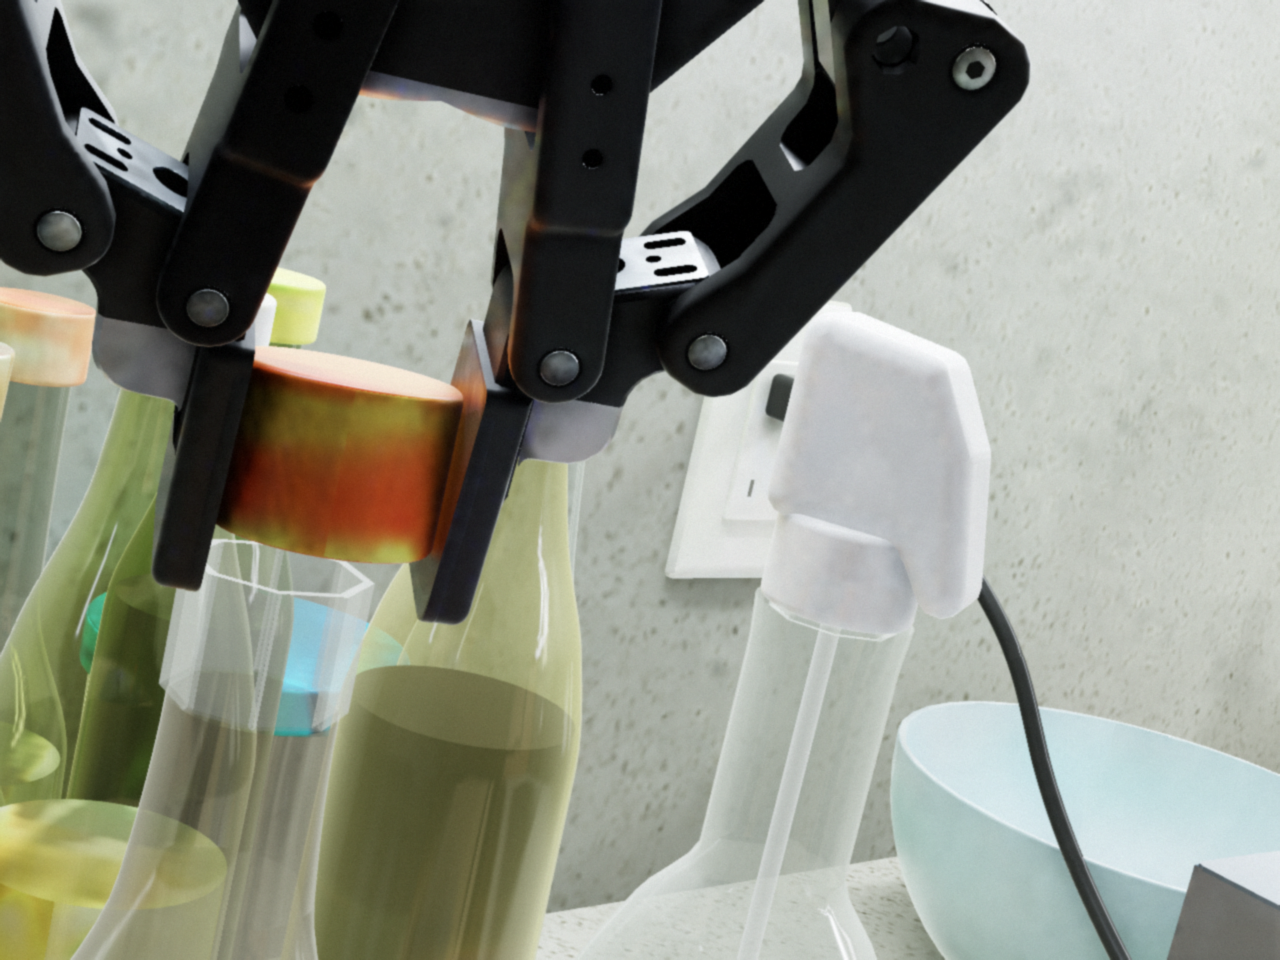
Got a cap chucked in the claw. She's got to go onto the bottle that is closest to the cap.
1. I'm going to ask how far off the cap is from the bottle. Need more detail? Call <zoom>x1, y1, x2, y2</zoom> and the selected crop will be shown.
<zoom>90, 300, 500, 710</zoom>
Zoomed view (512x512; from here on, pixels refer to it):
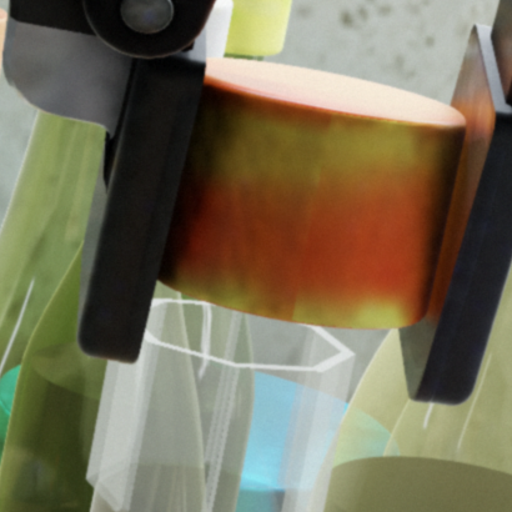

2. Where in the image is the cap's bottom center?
[285, 292]

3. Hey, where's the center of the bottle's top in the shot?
[237, 333]

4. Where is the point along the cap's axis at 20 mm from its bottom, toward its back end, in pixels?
[320, 112]

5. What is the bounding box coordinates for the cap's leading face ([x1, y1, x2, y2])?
[143, 255, 425, 332]

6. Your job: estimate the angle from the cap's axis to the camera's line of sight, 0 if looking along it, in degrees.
78 deg

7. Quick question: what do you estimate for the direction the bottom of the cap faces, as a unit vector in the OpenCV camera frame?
[-0.21, 0.97, 0.15]

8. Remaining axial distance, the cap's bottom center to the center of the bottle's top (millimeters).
5 mm

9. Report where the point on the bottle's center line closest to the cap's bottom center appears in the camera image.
[246, 286]

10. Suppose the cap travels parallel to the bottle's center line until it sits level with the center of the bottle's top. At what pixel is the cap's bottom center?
[276, 340]

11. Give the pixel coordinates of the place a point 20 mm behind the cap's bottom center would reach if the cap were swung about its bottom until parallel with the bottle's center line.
[321, 113]

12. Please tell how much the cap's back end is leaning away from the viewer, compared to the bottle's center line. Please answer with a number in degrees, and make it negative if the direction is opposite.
2

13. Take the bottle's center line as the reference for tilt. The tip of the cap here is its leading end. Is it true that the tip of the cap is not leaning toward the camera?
No

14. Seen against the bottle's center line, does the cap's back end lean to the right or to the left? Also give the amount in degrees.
0 deg
